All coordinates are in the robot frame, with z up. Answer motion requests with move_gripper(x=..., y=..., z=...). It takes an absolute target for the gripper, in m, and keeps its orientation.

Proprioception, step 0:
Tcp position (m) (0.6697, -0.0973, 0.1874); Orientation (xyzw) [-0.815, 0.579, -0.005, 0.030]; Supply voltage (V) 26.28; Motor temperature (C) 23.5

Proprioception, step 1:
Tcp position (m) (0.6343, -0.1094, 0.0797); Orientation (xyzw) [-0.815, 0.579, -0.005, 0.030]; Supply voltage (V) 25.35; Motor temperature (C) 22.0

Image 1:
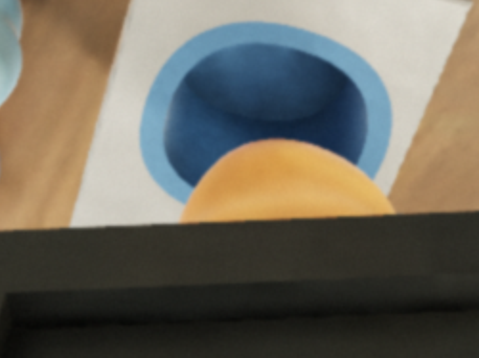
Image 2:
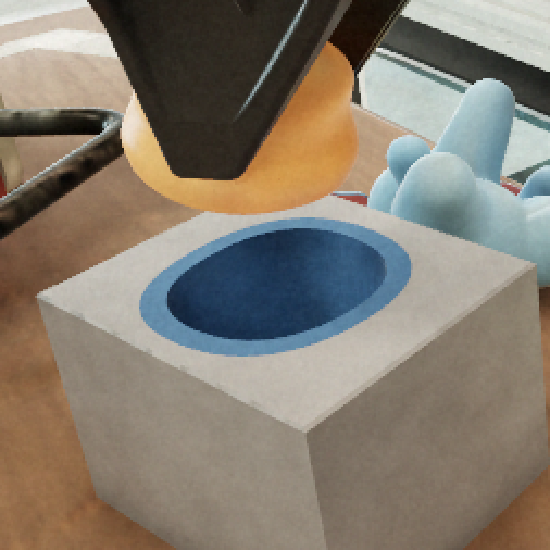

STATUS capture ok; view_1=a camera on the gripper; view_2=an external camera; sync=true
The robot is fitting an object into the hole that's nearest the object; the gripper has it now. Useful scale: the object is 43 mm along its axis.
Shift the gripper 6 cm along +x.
move_gripper(x=0.6943, y=-0.1094, z=0.0797)

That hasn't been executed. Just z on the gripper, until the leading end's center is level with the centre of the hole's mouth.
move_gripper(x=0.6343, y=-0.1094, z=0.0527)
